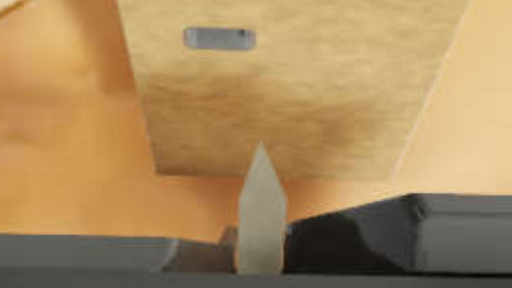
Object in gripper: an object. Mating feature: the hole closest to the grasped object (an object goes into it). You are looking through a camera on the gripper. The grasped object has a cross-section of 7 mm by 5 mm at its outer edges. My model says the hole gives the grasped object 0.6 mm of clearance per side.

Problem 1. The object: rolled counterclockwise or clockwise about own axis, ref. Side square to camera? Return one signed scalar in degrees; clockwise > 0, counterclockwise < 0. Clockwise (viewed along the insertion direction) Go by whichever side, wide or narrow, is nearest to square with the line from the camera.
-2
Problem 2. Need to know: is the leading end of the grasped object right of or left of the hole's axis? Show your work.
Leading end at (261, 139), hole at (219, 39)
Gap along the axis ≈ 12.7 mm
Pushed straight in, it lands at (264, 50)
Its miss has a component of 44.7 px right
Scale that way ≈ 7.6 px/mm
Offset = 44.7 / 7.6 = 5.9 mm
Answer: right
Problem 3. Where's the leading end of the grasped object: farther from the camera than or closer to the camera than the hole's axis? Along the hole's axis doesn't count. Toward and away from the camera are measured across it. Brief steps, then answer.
Leading end at (261, 139), hole at (219, 39)
Gap along the axis ≈ 12.7 mm
Pushed straight in, it lands at (264, 50)
Its miss has a component of 9.2 px farther from the camera
Scale that way ≈ 3.09 px/mm
Offset = 9.2 / 3.09 = 3.0 mm
Answer: farther
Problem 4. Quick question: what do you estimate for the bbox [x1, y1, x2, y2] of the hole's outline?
[187, 27, 251, 49]
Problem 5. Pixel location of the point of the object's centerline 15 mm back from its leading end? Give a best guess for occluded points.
(258, 253)
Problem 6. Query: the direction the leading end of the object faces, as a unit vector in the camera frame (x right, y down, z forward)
[0.00, -0.94, 0.35]
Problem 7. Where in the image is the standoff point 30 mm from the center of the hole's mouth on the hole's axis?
(209, 265)
